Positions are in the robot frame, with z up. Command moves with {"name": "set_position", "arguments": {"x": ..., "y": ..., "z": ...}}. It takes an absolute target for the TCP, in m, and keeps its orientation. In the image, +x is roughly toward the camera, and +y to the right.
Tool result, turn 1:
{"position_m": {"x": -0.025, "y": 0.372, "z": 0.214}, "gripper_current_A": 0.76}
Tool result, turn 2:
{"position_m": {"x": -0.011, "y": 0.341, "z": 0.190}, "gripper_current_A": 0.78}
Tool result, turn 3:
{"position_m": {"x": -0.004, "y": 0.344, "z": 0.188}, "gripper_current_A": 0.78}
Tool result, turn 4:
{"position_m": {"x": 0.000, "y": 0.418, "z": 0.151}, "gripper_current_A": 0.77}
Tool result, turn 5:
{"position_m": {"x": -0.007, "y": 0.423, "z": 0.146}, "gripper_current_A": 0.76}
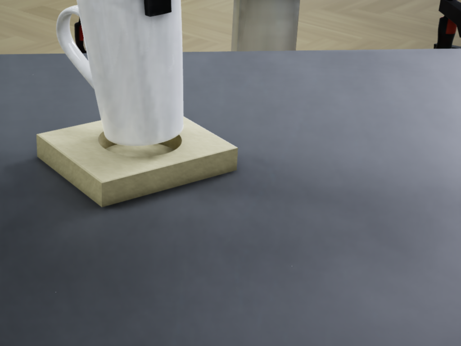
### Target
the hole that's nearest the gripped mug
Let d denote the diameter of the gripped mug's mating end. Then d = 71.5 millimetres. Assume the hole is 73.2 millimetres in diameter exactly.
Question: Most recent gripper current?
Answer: 0.76 A
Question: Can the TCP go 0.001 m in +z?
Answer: {"name": "set_position", "arguments": {"x": -0.007, "y": 0.423, "z": 0.147}}
